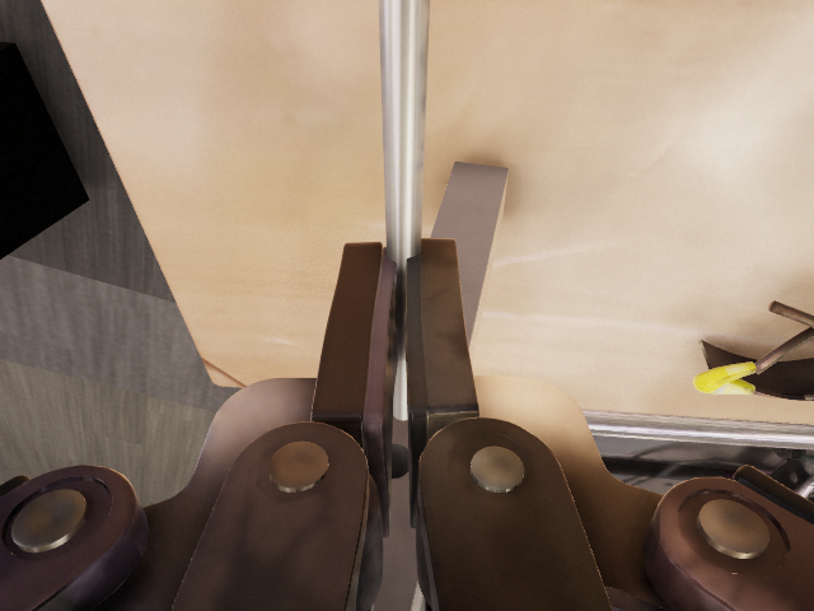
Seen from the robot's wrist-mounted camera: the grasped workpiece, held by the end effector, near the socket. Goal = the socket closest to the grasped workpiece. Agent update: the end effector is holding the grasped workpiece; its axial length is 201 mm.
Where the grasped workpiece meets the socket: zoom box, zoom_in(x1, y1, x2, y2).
zoom_in(310, 330, 500, 520)
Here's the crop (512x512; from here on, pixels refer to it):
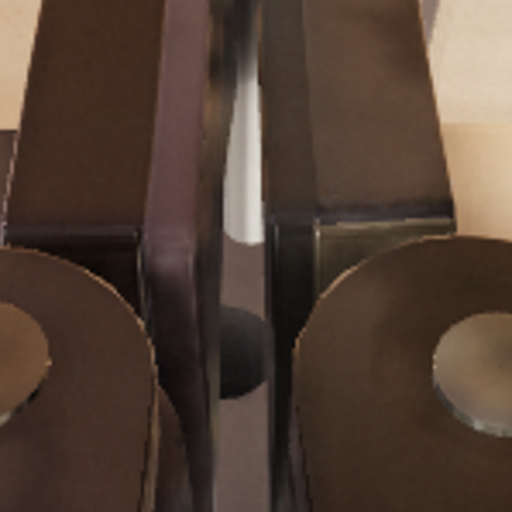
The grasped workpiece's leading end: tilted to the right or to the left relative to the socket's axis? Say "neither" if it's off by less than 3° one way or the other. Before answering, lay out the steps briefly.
Leading end at (251, 221)
10 mm back along its center line: (248, 134)
If it were straight, that would be at (247, 142)
The difference has a component of 1.5 px to the right
At about 15.26 px/mm, that's 1.5 / 15.26 = 0.1 mm
Its back end leans asin(0.1 / 10) = 1° that way, so its leading end points to the left
Answer: neither
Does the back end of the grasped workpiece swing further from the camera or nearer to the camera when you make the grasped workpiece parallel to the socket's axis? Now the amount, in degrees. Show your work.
If it were straight, the grasped workpiece would be seen about 31° from end-on
It's seen about 34° from end-on
Its back end leans 34 - 31 = 3° further from the camera, so its leading end points nearer to the camera
Answer: 3° nearer
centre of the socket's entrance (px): (223, 350)
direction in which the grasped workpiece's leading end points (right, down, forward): [0.02, 0.70, 0.71]
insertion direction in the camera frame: [0.02, 0.66, 0.75]
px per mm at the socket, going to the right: 12.6
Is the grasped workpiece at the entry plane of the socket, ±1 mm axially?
no
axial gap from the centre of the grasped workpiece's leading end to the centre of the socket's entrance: 19.6 mm
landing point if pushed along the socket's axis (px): (258, 349)
